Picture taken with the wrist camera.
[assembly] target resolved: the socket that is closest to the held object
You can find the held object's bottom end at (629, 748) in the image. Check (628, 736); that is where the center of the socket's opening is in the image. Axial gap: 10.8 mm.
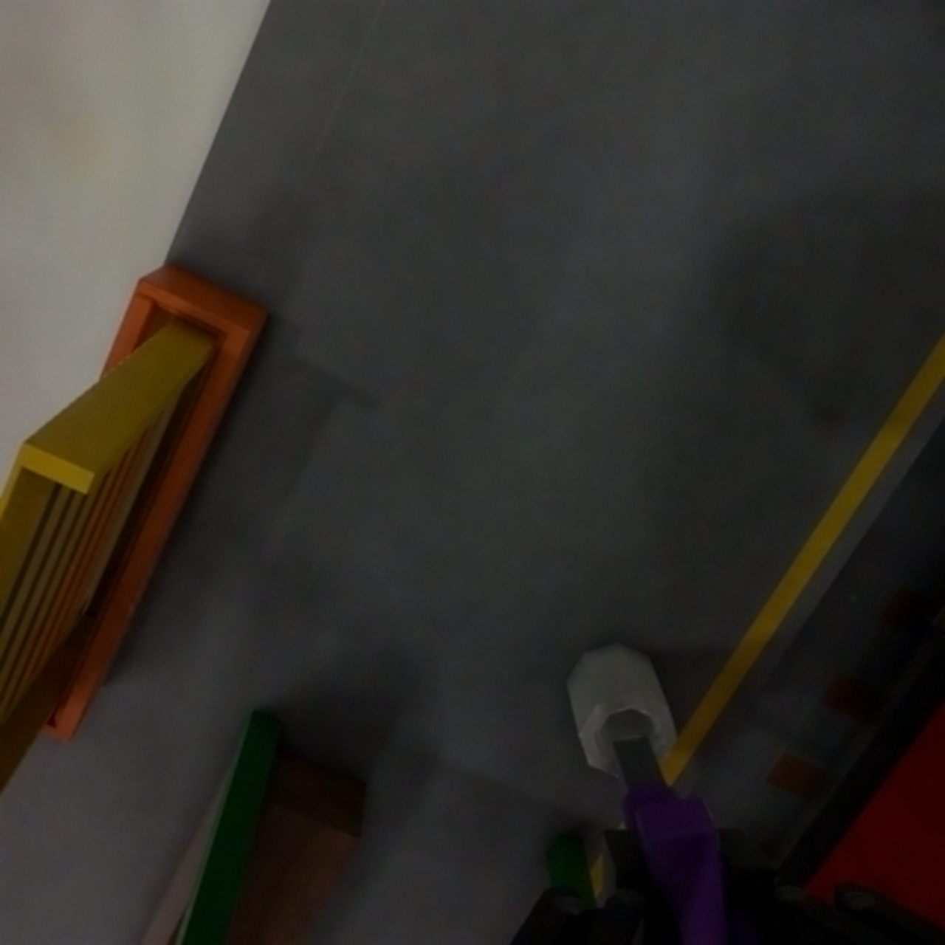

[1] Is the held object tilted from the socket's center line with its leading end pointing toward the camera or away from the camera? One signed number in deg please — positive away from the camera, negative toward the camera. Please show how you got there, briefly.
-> Leading end at (629, 748)
50 mm back along its center line: (680, 888)
If it were straight, that would be at (679, 912)
The difference has a component of 21.5 px toward the camera
At about 4.46 px/mm, that's 21.5 / 4.46 = 4.8 mm
Its rear end leans asin(4.8 / 50) = 6° that way, so its leading end points away from the camera
=> 6

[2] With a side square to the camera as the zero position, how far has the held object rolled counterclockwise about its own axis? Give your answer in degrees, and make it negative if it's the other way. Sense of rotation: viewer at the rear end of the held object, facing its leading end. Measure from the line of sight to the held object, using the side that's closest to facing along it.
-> -11

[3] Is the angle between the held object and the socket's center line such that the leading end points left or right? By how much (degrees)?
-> left, 2°

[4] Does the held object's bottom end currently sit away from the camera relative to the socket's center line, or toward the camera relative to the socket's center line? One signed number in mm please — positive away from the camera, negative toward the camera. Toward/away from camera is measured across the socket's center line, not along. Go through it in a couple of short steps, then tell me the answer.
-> Leading end at (629, 748), socket at (628, 736)
Gap along the axis ≈ 10.8 mm
Pushed straight in, it lands at (621, 721)
Its miss has a component of 17.0 px toward the camera
Scale that way ≈ 3.61 px/mm
Offset = 17.0 / 3.61 = 4.7 mm
=> -4.7

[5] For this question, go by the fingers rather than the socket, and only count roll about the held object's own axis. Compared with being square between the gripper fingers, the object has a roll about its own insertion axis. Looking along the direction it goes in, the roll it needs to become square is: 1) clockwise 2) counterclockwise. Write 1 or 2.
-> 1

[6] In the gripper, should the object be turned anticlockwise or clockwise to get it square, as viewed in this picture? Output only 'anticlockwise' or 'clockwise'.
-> clockwise
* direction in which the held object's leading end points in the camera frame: [-0.03, -0.23, 0.97]
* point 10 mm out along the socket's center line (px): (636, 762)
